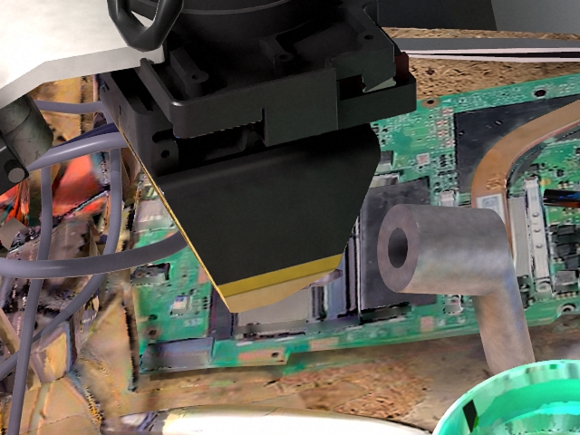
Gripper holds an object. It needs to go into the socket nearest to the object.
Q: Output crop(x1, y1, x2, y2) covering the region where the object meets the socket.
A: crop(300, 210, 470, 380)
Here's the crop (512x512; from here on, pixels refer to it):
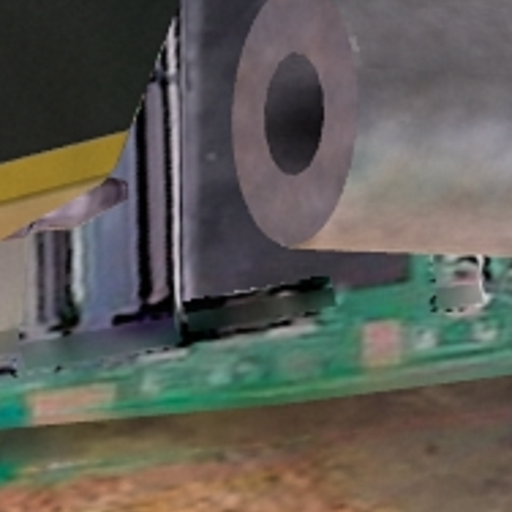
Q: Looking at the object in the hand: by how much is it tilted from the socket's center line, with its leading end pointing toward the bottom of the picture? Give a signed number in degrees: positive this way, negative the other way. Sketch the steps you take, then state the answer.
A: Leading end at (124, 189)
10 mm back along its center line: (28, 202)
If it were straight, that would be at (31, 185)
The difference has a component of 16.7 px toward the bottom of the picture
At about 10.58 px/mm, that's 16.7 / 10.58 = 1.6 mm
Its rear end leans asin(1.6 / 10) = 9° that way, so its leading end points toward the top of the picture
=> -9
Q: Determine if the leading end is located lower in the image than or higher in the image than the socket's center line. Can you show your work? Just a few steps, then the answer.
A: Leading end at (124, 189), socket at (294, 114)
Gap along the axis ≈ 15.4 mm
Pushed straight in, it lands at (266, 195)
Its miss has a component of 82.8 px toward the bottom of the picture
Scale that way ≈ 10.44 px/mm
Offset = 82.8 / 10.44 = 7.9 mm
=> Lower
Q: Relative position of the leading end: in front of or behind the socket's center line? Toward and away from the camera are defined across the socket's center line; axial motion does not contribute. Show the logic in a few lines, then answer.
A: Leading end at (124, 189), socket at (294, 114)
Gap along the axis ≈ 15.4 mm
Pushed straight in, it lands at (266, 195)
Its miss has a component of 23.9 px away from the viewer
Scale that way ≈ 4.94 px/mm
Offset = 23.9 / 4.94 = 4.8 mm
=> Behind
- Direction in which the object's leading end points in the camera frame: [0.93, -0.11, 0.36]
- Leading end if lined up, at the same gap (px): (151, 107)
